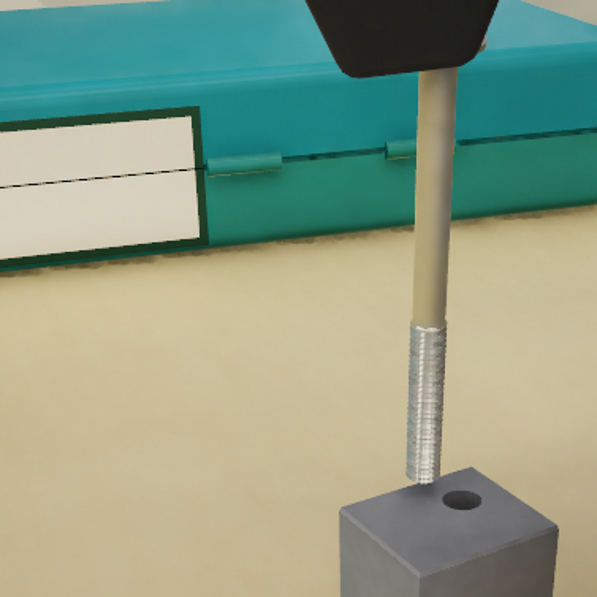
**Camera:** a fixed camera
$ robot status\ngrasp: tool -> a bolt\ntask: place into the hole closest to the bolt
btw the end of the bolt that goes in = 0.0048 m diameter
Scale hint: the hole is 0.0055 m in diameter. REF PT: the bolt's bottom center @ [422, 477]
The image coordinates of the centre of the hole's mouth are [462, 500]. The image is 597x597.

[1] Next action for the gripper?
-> Tilt the bolt's upper end 6.1° away from the camera, pivoting on its bottom. Shift the bolt 5.5 mm right and 2.0 mm toward the camera. Then guide it straight in.
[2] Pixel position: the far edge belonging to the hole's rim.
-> [462, 490]
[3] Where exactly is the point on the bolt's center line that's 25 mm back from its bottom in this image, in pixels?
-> [428, 316]
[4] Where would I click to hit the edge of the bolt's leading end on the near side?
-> [422, 487]
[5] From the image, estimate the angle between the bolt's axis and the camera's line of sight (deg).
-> 55.0°
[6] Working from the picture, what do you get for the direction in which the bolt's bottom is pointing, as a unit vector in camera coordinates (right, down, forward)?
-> [0.02, 0.80, 0.60]
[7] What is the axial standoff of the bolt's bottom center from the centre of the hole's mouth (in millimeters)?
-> 2.2 mm
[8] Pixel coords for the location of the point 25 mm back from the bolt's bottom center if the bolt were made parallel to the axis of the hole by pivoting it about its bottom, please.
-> [427, 307]
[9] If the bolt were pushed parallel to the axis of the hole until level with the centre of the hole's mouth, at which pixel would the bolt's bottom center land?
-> [422, 491]
